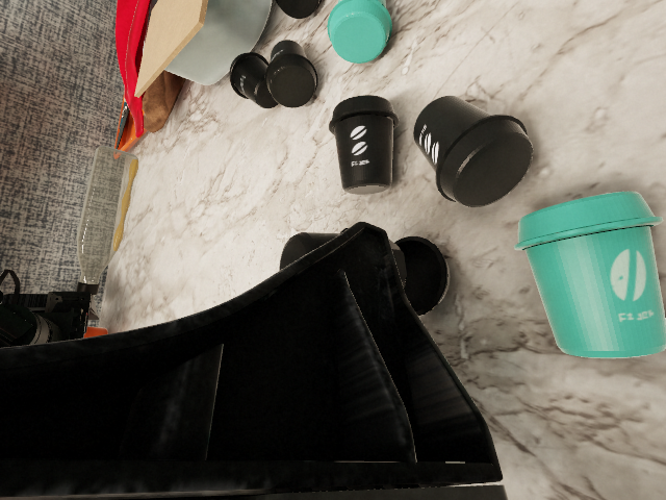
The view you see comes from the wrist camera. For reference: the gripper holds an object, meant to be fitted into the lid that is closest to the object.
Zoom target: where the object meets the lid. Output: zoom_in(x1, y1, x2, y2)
zoom_in(320, 200, 460, 340)
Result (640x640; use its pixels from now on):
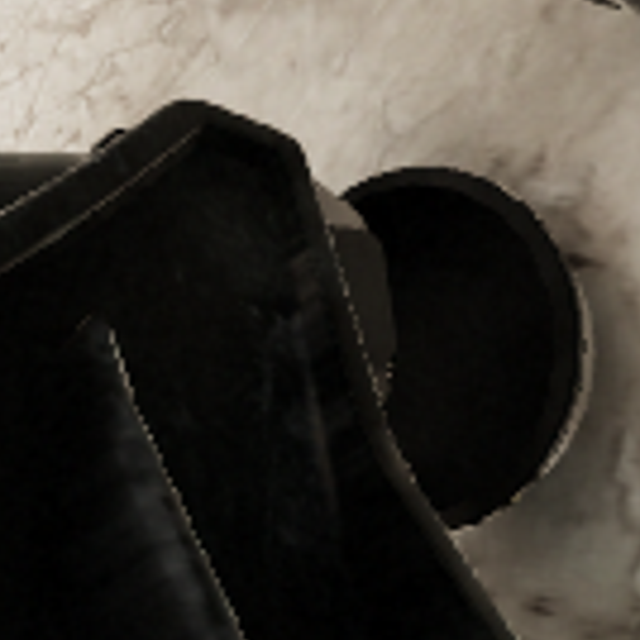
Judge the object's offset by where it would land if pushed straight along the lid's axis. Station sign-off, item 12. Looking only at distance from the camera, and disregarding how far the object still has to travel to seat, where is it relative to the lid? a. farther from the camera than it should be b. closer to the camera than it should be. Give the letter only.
a
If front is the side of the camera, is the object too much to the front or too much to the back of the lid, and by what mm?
Too much to the back, 1.9 mm.
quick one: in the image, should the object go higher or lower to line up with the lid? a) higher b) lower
a
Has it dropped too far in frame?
Yes
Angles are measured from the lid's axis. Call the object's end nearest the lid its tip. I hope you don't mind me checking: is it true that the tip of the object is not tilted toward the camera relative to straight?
No
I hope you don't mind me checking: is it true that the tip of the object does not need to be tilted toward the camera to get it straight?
Yes
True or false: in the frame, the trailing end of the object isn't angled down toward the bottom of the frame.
False
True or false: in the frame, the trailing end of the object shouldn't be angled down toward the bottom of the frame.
True
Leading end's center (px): (271, 335)
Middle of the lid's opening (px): (402, 347)
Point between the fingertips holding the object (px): (25, 217)
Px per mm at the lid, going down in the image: 10.3
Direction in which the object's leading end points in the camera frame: [0.81, 0.08, 0.58]
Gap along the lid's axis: 17.9 mm
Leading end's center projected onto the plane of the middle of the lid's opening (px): (384, 355)
